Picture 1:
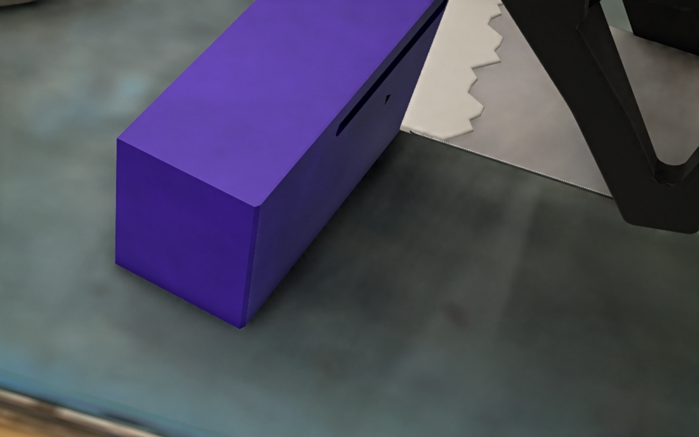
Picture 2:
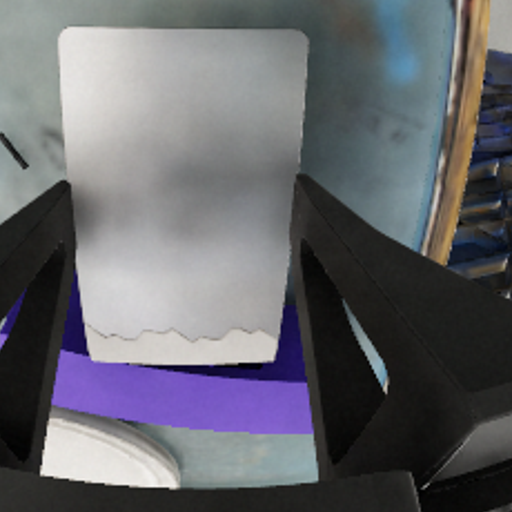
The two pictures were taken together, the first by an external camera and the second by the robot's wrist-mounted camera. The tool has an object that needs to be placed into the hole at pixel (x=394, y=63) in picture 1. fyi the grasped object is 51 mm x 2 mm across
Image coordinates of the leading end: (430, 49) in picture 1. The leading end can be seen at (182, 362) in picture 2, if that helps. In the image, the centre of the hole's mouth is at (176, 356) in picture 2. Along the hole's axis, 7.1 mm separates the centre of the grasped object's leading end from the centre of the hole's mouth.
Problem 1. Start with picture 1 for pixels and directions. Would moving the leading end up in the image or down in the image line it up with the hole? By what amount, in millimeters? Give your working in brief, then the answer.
Leading end at (430, 49), hole at (394, 63)
Gap along the axis ≈ 7.1 mm
Pushed straight in, it lands at (400, 35)
Its miss has a component of 27.4 px up in the image
Scale that way ≈ 4.76 px/mm
Offset = 27.4 / 4.76 = 5.8 mm
Final answer: down, 5.8 mm
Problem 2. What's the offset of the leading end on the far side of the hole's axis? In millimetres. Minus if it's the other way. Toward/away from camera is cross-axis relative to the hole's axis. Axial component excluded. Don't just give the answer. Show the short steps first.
Picture 1: leading end at (430, 49), hole at (394, 63)
Picture 2: leading end at (182, 362), hole at (176, 356)
Let g be the gap along the axis, d the offset away from picture 1's camera, and s the offset downward in picture 1
s ≈ -5.8 mm
In picture 1 it looks 5.5 mm out along the axis: 0.97 g + 0.25 d = 5.5
In picture 2 it looks 2.1 mm across the axis (right is positive): -0.88 d + 0.48 s = 2.1
Solving: g = 7.1 mm, d = -5.6 mm
Final answer: -5.6
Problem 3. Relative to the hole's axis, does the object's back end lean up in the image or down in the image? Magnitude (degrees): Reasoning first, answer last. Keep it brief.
Leading end at (430, 49)
50 mm back along its center line: (660, 123)
If it were straight, that would be at (651, 149)
The difference has a component of 28.9 px up in the image
At about 4.98 px/mm, that's 28.9 / 4.98 = 5.8 mm
Its back end leans asin(5.8 / 50) = 7° that way, so its leading end points down in the image
Final answer: up, 7°
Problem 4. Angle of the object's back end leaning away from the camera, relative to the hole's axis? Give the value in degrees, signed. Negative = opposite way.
11
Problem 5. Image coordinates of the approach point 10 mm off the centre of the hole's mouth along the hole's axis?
(436, 82)
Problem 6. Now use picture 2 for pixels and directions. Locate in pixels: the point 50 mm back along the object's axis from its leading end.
(182, 218)
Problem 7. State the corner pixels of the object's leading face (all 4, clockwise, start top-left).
(91, 356), (273, 356), (274, 361), (90, 361)
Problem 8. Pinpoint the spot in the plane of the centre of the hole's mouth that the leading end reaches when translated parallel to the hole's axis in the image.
(177, 377)
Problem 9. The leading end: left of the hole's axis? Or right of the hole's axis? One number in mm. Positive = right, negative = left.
2.2
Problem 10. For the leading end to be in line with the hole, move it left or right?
left
